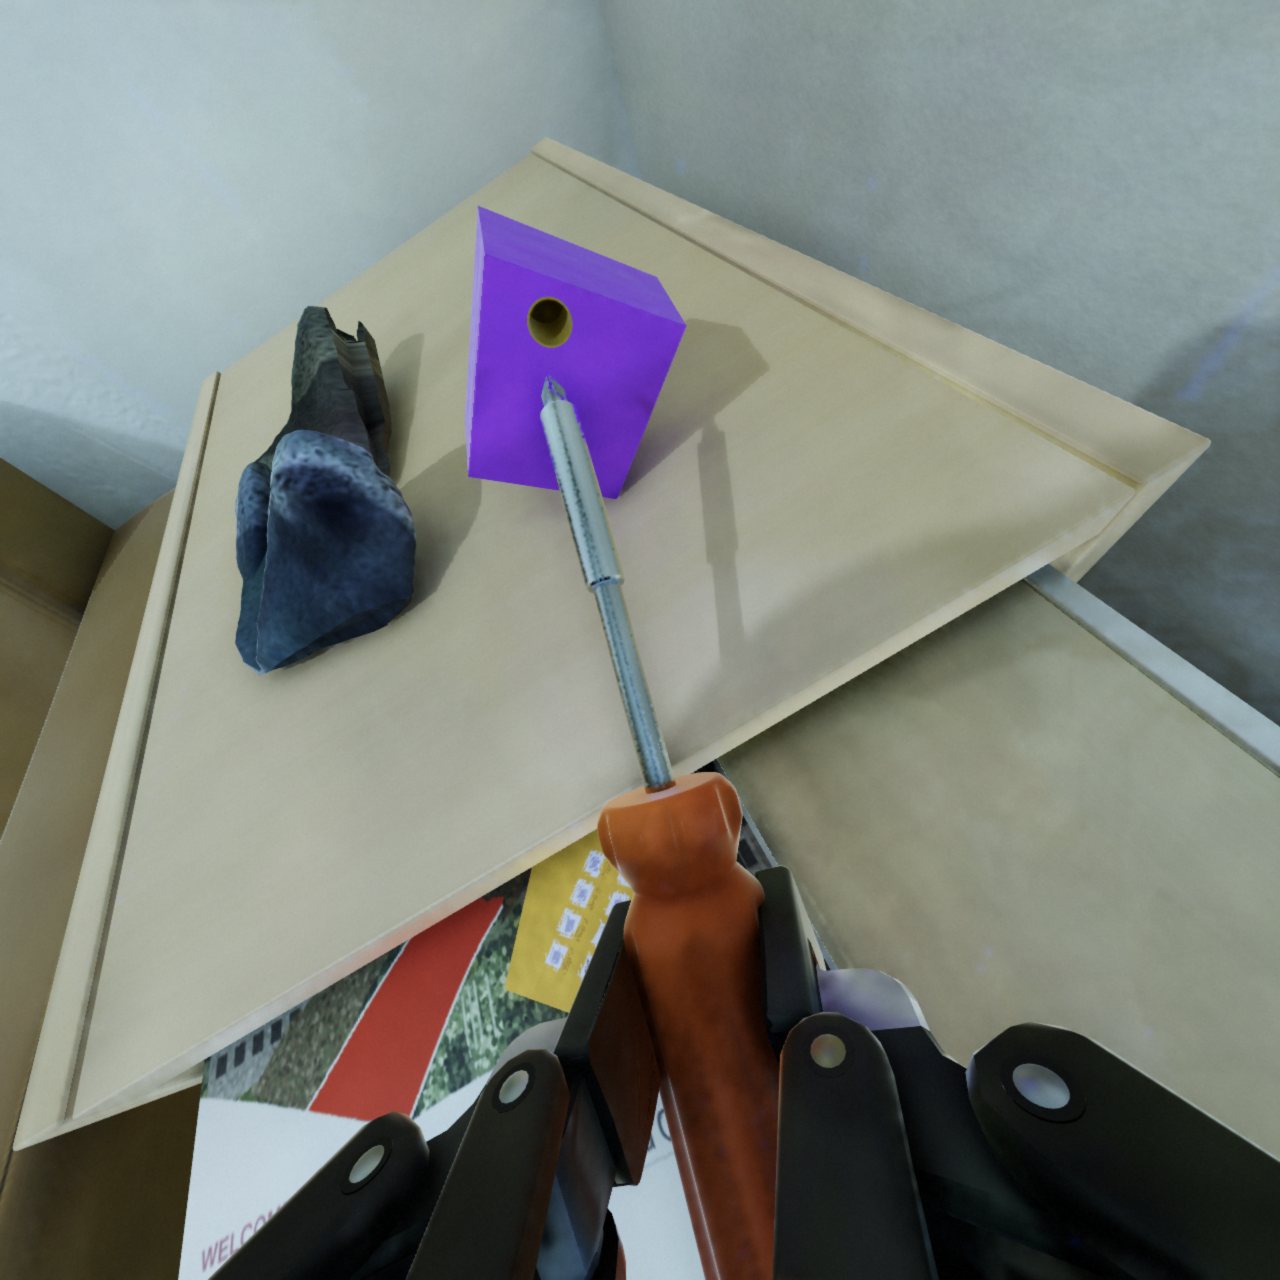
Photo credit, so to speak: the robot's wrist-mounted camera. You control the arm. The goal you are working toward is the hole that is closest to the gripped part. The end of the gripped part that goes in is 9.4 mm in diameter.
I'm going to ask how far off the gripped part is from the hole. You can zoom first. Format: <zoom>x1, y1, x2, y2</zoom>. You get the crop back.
<zoom>410, 240, 680, 510</zoom>
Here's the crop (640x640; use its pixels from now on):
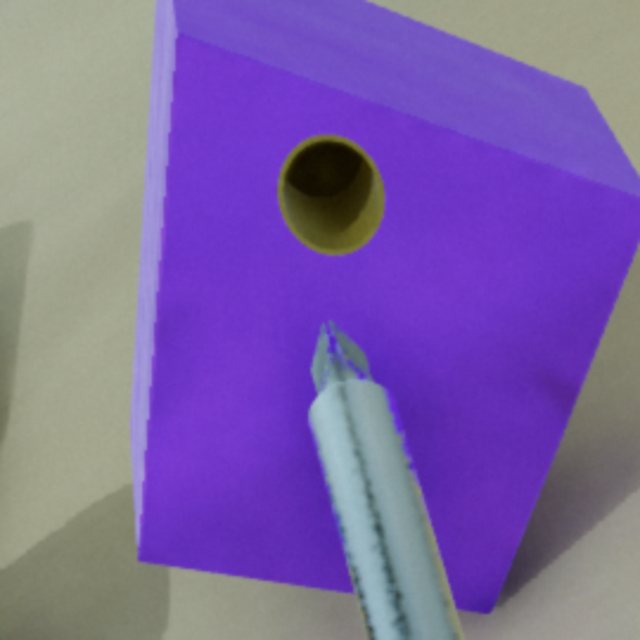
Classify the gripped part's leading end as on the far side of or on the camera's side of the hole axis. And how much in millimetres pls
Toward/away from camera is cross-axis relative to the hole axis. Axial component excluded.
3.5 mm to the far side
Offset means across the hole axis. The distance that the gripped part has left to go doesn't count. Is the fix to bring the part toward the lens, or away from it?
Toward the lens, 3.5 mm.
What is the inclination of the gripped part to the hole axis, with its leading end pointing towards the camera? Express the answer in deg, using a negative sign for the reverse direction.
19
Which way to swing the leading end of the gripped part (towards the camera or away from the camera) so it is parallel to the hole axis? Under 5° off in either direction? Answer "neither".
Away
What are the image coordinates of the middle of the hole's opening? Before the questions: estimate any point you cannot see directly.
(332, 197)
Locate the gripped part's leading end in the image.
(327, 322)
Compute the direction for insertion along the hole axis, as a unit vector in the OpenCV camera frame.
[-0.23, -0.83, 0.50]
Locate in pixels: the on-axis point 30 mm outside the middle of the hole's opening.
(371, 340)
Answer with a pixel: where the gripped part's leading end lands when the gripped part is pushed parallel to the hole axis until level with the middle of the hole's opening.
(306, 238)
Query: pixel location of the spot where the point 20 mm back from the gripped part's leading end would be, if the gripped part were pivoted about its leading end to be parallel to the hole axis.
(353, 431)
